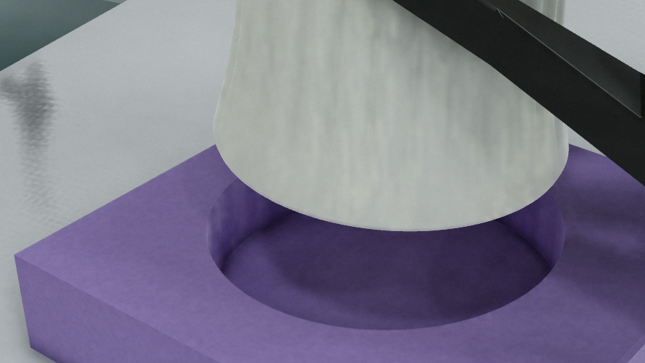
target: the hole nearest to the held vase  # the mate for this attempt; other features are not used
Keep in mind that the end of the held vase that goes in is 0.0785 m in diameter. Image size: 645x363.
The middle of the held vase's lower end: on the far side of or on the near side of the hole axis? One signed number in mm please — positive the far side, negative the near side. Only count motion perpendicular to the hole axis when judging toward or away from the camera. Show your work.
Bottom at [391, 134], hole at [386, 221]
Gap along the axis ≈ 20.2 mm
Pushed straight in, it lands at [391, 211]
Its miss has a component of 9.7 px to the far side
Scale that way ≈ 2.33 px/mm
Offset = 9.7 / 2.33 = 4.2 mm
Answer: 4.2
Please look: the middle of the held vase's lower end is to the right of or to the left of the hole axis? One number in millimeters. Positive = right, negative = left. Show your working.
Bottom at [391, 134], hole at [386, 221]
Gap along the axis ≈ 20.2 mm
Pushed straight in, it lands at [391, 211]
Its miss has a component of 4.7 px right
Scale that way ≈ 4.37 px/mm
Offset = 4.7 / 4.37 = 1.1 mm
Answer: 1.1
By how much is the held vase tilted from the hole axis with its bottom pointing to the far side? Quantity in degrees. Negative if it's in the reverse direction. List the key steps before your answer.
If it were straight, the held vase would be seen about 61° from end-on
It's seen about 60° from end-on
Its back end leans 61 - 60 = 1° to the near side, so its bottom points to the far side
Answer: 1
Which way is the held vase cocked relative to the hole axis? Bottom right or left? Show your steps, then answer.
Bottom at [391, 134]
20 mm back along its center line: [397, 53]
If it were straight, that would be at [391, 52]
The difference has a component of 6.0 px right
At about 4.67 px/mm, that's 6.0 / 4.67 = 1.3 mm
Its back end leans asin(1.3 / 20) = 4° that way, so its bottom points left
Answer: Left
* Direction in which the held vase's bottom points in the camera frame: [-0.08, 0.84, 0.53]
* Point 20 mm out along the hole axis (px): [386, 144]
